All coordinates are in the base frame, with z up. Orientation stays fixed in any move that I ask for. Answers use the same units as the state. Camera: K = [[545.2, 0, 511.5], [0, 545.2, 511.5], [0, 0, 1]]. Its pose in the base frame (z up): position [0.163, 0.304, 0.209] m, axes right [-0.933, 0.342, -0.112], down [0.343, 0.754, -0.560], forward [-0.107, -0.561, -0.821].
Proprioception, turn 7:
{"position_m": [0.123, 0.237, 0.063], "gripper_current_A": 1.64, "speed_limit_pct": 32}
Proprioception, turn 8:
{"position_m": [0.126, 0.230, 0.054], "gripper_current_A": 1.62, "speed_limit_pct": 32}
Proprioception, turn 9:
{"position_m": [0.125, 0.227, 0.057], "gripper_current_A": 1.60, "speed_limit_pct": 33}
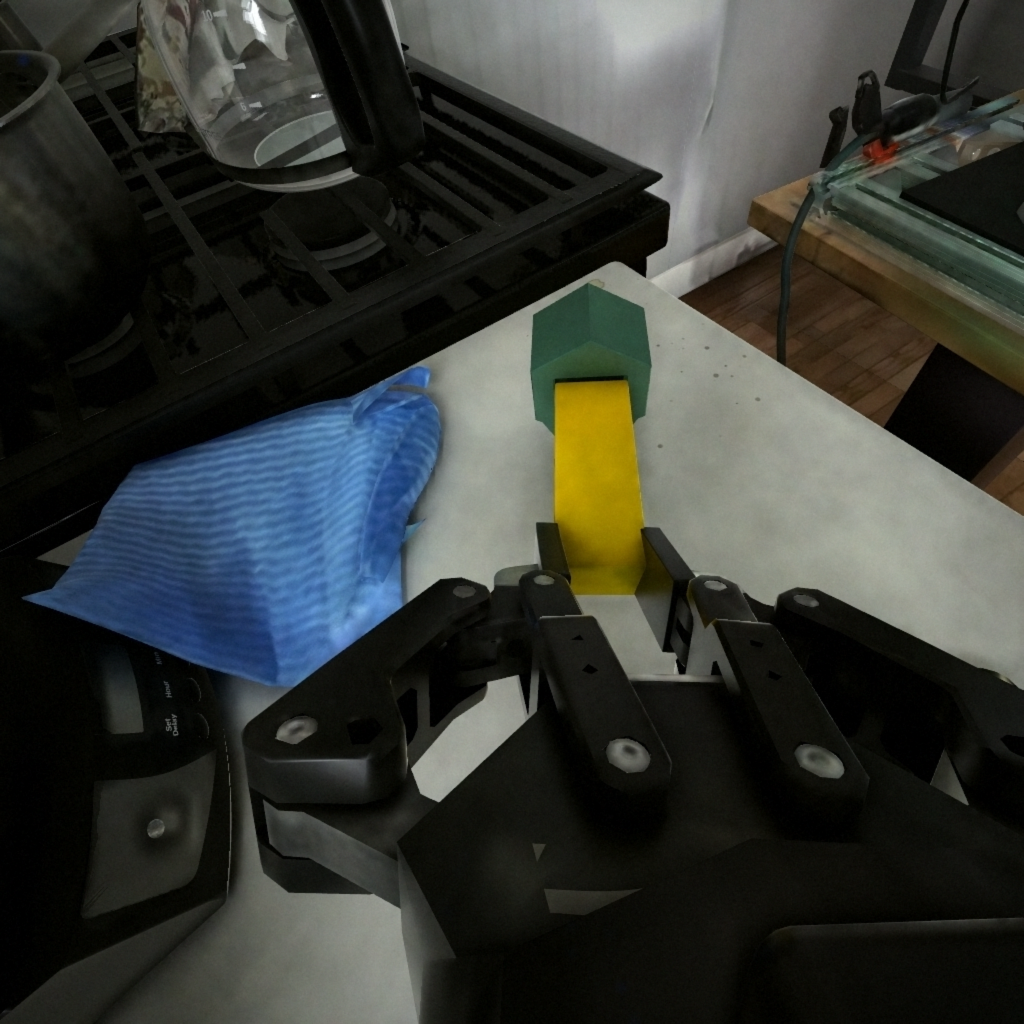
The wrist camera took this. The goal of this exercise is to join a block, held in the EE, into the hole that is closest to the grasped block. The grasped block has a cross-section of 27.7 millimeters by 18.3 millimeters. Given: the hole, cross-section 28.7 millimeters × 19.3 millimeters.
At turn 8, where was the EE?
[0.126, 0.230, 0.054]
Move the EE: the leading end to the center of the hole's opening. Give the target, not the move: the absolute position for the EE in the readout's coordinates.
[0.124, 0.225, 0.057]
